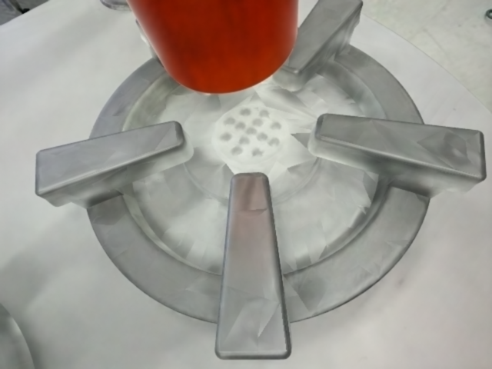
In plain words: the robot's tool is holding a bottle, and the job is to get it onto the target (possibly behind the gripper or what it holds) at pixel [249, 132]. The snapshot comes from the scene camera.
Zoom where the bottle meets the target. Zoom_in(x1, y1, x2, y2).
zoom_in(100, 0, 380, 280)
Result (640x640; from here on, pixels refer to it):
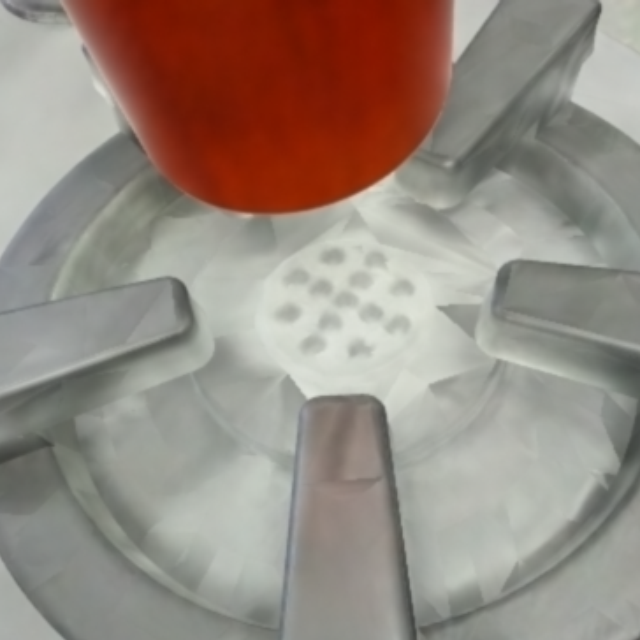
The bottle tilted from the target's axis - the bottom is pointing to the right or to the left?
right
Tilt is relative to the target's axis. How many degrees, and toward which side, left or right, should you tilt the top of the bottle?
4 degrees, right
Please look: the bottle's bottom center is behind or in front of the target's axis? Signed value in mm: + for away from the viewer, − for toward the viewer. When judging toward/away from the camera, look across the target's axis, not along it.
4
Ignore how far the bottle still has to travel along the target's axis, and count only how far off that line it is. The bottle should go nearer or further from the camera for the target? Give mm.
Nearer, 4 mm.
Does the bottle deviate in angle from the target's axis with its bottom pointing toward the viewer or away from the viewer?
away
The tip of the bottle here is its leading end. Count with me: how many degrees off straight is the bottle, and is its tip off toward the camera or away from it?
5 degrees, away from the camera.
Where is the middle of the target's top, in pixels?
[342, 302]
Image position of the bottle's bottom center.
[291, 90]
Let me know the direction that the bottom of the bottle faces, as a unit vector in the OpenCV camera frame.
[0.14, 0.32, 0.94]
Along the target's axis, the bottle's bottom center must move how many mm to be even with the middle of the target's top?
36 mm
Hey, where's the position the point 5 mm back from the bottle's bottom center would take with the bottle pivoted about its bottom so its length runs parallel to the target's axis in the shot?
[285, 46]
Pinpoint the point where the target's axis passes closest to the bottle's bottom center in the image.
[325, 111]
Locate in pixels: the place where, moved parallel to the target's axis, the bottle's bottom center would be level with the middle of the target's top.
[320, 285]
